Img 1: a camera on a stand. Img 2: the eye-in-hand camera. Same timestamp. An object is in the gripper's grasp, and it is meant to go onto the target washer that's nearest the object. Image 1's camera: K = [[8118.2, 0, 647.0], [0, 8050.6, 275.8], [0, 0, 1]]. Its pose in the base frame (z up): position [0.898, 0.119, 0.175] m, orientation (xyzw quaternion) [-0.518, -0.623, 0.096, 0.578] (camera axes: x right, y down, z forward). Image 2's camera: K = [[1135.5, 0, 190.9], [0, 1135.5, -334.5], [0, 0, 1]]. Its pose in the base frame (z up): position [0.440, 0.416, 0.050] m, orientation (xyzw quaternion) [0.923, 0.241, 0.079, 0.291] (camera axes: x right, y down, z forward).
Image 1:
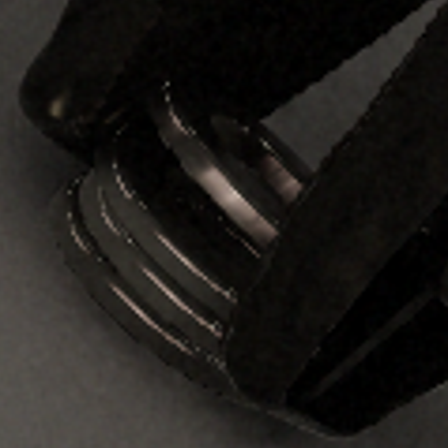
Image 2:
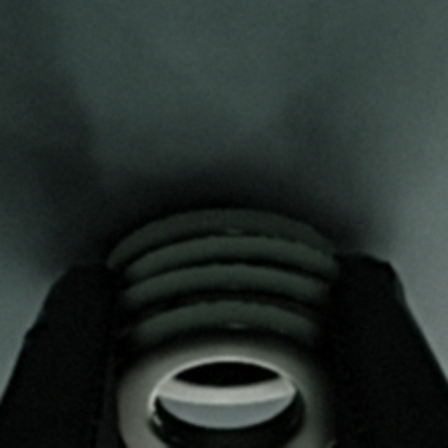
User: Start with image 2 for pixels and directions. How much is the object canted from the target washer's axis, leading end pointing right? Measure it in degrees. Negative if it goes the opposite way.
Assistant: 0

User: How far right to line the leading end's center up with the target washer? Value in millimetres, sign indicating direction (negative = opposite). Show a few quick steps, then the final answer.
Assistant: Leading end at (225, 383), target washer at (225, 352)
Gap along the axis ≈ 2.0 mm
Pushed straight on, it lands at (225, 355)
Its miss has a component of 0.8 px left
Scale that way ≈ 12.78 px/mm
Offset = 0.8 / 12.78 = 0.1 mm
Answer: 0.1

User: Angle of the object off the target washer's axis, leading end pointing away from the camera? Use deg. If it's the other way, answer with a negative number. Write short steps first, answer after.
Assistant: If it were straight, the object would be seen about 67° from end-on
It's seen about 58° from end-on
Its rear end leans 67 - 58 = 9° closer to the camera, so its leading end points farther from the camera
Answer: 9
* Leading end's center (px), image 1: (256, 200)
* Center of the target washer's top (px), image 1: (241, 226)
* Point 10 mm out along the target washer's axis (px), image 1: (341, 107)
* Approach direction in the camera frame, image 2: [0.00, -0.57, 0.82]
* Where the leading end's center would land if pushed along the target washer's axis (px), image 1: (236, 224)

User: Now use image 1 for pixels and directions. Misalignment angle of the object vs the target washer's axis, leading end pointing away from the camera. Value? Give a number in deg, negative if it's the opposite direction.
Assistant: -8

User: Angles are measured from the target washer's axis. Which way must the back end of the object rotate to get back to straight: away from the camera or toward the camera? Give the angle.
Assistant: Toward the camera, 8°

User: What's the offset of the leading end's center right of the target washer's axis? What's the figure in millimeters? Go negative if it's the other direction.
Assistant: -0.3
